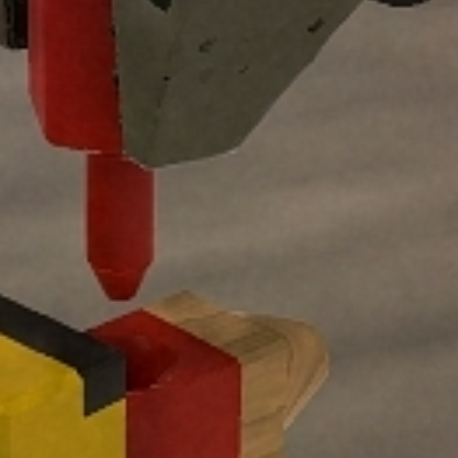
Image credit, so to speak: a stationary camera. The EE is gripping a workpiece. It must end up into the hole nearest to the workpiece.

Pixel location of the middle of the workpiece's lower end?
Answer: (120, 294)

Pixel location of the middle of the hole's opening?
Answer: (115, 362)

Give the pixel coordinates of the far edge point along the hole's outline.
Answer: (115, 336)

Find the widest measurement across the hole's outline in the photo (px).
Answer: 114 px

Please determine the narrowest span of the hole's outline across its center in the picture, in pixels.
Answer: 53 px

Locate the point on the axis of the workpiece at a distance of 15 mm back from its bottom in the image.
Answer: (120, 171)

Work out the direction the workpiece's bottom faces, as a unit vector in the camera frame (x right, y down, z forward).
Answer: [-0.02, 0.82, 0.57]

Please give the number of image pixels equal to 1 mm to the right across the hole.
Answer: 9.9

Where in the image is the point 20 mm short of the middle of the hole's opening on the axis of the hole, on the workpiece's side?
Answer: (118, 185)

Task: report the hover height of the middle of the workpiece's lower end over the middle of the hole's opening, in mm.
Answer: 6.3 mm

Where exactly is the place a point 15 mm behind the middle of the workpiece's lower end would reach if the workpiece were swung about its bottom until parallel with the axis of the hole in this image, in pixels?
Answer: (122, 160)

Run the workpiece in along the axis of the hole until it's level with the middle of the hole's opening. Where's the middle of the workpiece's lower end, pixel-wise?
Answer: (119, 349)

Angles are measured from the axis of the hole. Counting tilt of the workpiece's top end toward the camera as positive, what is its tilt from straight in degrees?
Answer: 8°

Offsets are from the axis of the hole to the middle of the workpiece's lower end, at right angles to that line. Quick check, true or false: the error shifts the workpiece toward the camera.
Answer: False

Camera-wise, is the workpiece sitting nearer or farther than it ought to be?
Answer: farther

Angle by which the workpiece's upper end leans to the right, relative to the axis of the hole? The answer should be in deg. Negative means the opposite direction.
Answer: -1
